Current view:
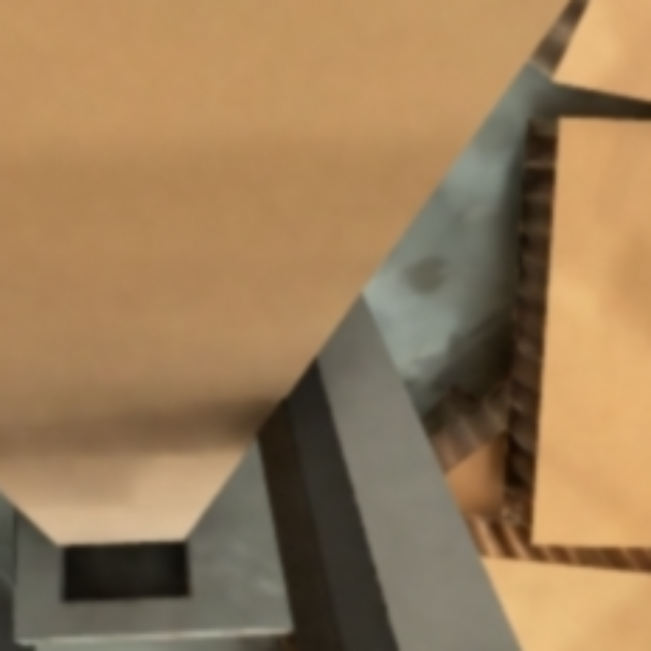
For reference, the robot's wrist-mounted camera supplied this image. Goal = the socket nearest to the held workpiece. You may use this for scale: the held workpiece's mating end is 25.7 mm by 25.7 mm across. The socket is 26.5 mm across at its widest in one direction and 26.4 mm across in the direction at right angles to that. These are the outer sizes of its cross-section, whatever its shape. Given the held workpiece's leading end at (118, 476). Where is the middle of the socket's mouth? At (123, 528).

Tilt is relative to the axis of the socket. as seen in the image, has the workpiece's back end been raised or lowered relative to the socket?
it's been lowered.
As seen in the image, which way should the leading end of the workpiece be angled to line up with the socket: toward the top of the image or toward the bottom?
bottom
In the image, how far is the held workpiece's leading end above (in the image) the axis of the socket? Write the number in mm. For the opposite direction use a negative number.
10.0
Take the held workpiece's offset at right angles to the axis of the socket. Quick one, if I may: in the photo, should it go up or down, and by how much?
Down, 10.0 mm
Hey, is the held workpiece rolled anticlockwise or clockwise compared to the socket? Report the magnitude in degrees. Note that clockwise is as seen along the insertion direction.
0°
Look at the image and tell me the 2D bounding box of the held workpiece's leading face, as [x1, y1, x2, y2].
[57, 411, 183, 545]
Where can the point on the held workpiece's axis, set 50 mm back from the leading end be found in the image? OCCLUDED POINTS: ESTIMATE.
(114, 430)
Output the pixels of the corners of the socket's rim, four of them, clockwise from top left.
(58, 464), (181, 459), (192, 596), (59, 602)
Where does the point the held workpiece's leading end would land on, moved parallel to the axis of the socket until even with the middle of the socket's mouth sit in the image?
(118, 477)
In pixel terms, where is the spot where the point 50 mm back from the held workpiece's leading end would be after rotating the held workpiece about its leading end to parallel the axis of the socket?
(113, 406)
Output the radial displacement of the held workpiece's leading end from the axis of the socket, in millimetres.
10.0 mm
